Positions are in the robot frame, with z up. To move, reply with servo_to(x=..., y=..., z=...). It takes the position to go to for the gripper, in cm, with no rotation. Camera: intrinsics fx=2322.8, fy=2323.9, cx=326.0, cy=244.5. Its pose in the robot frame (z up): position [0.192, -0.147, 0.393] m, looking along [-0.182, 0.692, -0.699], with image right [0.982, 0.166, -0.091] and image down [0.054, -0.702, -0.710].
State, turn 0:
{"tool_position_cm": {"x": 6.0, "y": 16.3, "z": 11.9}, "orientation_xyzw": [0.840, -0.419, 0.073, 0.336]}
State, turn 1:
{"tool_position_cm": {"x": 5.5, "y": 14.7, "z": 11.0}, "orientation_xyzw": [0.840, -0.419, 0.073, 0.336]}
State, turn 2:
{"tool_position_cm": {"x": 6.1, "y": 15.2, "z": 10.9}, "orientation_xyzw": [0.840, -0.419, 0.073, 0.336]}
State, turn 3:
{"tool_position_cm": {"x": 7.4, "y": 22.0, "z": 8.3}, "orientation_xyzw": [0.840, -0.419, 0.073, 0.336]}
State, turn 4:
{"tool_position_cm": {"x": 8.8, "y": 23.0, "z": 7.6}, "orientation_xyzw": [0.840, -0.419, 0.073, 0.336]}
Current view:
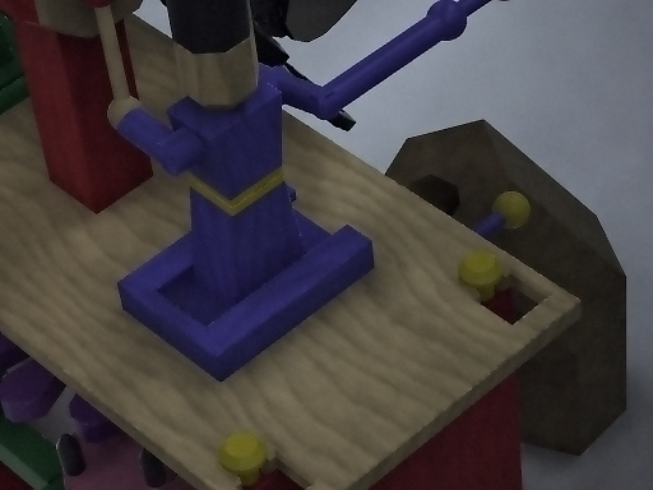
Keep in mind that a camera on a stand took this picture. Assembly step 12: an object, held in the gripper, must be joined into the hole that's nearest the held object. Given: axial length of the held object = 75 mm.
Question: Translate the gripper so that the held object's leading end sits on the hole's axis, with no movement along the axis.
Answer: servo_to(x=9.1, y=22.5, z=7.6)
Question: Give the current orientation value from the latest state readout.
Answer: [0.840, -0.419, 0.073, 0.336]
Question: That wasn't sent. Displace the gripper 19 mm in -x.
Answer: servo_to(x=6.9, y=23.0, z=7.6)
